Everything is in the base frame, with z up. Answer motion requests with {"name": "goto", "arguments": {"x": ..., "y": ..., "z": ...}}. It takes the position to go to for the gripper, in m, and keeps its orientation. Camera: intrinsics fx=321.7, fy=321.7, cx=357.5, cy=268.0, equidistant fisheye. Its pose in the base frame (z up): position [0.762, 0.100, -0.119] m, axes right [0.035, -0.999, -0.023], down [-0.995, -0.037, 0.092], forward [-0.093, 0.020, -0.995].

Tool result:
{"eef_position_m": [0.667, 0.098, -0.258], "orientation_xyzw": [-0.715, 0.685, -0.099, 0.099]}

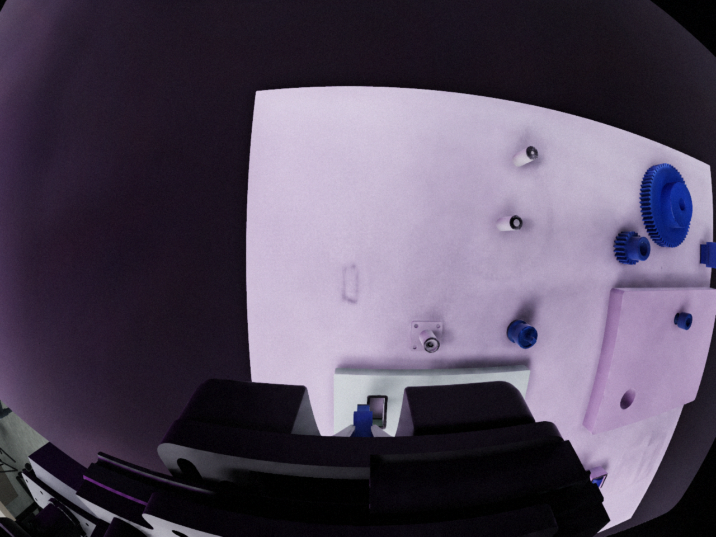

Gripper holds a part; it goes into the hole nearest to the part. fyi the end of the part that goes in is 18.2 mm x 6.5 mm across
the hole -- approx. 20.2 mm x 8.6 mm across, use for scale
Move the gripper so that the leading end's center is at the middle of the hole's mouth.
{"name": "goto", "arguments": {"x": 0.665, "y": 0.091, "z": -0.268}}
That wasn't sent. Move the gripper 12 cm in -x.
{"name": "goto", "arguments": {"x": 0.547, "y": 0.098, "z": -0.258}}
